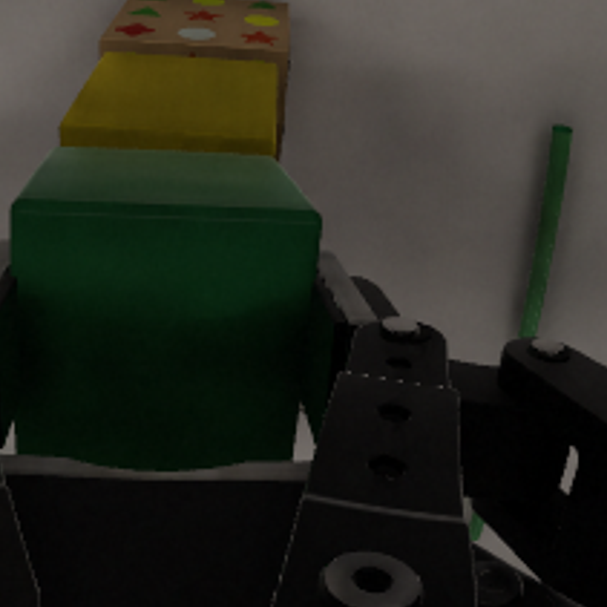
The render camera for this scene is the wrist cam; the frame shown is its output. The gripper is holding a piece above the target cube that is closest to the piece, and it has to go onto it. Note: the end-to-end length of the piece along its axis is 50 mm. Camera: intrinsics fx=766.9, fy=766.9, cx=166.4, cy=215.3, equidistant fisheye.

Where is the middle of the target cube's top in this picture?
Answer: (162, 225)
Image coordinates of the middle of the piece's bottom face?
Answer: (158, 257)
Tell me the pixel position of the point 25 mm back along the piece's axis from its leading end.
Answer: (159, 297)
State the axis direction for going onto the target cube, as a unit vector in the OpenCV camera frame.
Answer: [0.14, -0.52, 0.84]
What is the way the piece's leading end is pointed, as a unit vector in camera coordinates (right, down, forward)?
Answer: [-0.02, -0.26, 0.97]
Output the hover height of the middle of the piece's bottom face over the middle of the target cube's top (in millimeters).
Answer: 13
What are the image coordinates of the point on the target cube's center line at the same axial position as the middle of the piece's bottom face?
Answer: (154, 256)
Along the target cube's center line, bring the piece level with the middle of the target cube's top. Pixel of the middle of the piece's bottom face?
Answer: (166, 226)
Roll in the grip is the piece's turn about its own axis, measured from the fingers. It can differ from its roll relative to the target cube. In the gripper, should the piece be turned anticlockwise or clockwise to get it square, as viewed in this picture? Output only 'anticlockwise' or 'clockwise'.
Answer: anticlockwise
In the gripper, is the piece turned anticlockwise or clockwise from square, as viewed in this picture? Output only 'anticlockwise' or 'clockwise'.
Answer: clockwise
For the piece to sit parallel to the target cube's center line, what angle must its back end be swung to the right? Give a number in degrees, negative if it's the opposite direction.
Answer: -5.1
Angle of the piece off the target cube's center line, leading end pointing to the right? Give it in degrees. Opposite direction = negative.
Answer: -5.1
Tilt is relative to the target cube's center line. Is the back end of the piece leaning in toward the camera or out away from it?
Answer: toward
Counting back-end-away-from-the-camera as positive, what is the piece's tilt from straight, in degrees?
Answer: -18.4 degrees
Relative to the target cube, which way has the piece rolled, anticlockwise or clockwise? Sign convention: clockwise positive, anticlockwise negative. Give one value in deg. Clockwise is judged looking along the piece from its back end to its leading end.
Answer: 0.8
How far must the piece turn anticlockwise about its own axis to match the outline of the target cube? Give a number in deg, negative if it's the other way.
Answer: 0.8
